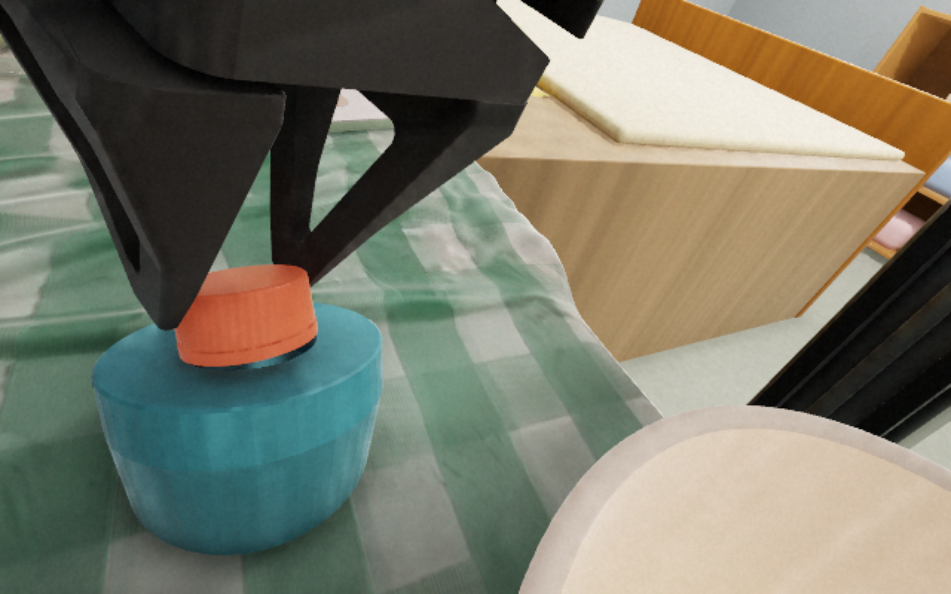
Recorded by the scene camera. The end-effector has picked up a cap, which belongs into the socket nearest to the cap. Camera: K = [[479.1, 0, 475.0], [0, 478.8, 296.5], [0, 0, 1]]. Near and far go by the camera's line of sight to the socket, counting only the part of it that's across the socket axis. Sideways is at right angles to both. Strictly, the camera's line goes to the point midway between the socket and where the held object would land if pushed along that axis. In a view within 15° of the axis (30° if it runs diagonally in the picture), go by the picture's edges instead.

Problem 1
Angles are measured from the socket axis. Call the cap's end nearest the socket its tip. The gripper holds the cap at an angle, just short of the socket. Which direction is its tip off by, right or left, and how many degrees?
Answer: Right, 4 degrees
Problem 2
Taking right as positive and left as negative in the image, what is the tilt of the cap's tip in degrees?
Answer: 4°
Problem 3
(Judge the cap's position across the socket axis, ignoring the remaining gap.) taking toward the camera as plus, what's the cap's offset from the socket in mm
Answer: +6.4 mm
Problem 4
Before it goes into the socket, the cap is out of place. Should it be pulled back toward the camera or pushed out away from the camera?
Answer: Pushed out
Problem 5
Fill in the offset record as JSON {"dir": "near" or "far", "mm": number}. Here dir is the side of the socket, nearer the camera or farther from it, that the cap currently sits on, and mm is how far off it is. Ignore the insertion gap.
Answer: {"dir": "near", "mm": 6.4}
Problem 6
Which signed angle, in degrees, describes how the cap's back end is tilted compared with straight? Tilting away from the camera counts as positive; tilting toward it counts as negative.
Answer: +4°
